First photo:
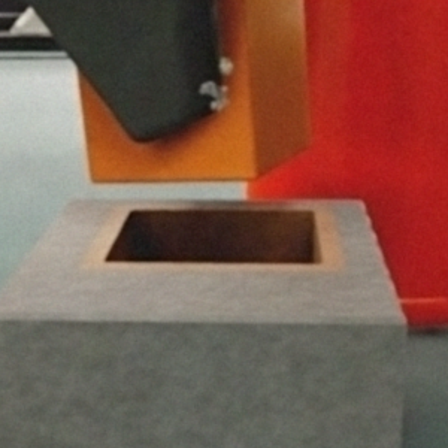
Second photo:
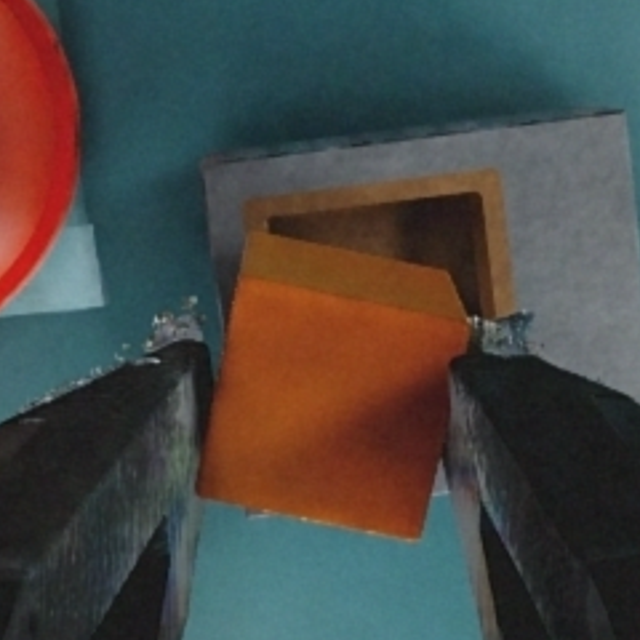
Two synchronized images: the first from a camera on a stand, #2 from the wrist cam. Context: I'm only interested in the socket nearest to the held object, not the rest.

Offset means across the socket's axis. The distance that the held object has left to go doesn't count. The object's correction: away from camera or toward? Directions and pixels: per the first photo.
Toward the camera.
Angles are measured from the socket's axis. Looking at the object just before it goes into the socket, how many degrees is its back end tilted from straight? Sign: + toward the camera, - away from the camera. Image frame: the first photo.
-2°
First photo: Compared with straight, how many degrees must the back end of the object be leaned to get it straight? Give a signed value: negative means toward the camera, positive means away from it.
-2°
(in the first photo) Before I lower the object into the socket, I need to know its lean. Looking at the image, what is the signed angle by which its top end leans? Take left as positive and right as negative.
5°
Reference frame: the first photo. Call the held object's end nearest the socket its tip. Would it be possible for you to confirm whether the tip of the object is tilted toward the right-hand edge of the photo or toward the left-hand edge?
It is tilted toward the right-hand edge.
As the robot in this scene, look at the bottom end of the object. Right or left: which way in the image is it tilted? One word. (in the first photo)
right
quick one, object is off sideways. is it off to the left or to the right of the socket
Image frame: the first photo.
to the left
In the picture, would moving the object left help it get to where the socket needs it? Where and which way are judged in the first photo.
No
